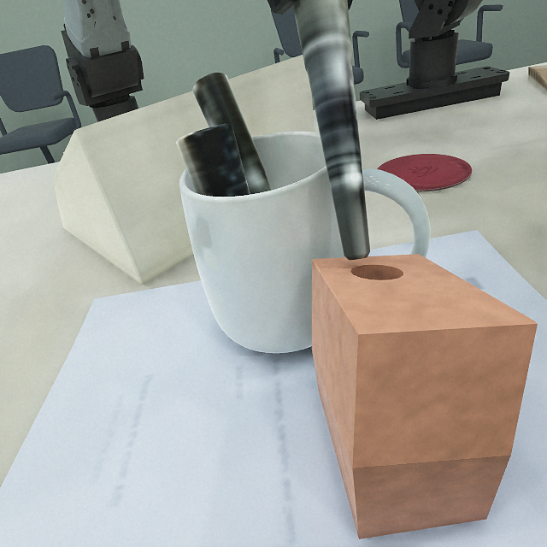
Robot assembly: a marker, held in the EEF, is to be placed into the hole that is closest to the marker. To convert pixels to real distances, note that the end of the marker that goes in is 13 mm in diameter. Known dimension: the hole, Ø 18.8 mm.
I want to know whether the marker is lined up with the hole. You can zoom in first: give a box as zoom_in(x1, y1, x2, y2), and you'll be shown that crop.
zoom_in(270, 140, 480, 350)
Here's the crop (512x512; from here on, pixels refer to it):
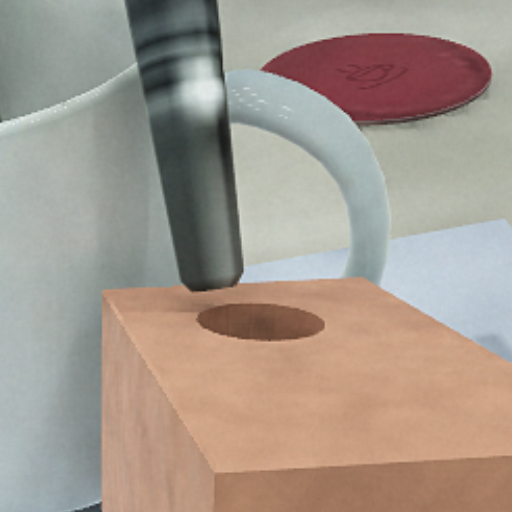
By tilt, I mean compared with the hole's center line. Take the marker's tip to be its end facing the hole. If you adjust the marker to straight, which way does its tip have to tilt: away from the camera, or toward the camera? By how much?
Away from the camera, 13 degrees
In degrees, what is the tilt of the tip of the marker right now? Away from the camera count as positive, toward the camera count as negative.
-13°
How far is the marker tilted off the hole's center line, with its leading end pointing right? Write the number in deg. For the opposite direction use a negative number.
11
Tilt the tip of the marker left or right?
Left
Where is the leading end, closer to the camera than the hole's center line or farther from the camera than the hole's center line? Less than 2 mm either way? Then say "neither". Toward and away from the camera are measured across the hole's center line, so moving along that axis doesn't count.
farther
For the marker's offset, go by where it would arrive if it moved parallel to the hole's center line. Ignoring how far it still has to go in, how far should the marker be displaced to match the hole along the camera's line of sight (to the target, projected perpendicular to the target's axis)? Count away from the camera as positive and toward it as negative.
-3.2 mm
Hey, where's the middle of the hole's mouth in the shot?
[259, 320]
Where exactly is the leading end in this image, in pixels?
[213, 289]
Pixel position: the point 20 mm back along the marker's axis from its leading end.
[195, 161]
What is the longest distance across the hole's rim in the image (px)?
129
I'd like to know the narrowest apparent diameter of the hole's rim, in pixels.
37
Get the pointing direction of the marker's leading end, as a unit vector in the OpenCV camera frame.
[0.16, 0.99, 0.05]
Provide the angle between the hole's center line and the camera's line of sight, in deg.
73
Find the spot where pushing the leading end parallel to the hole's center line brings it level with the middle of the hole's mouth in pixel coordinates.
[213, 312]
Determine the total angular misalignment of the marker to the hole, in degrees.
17
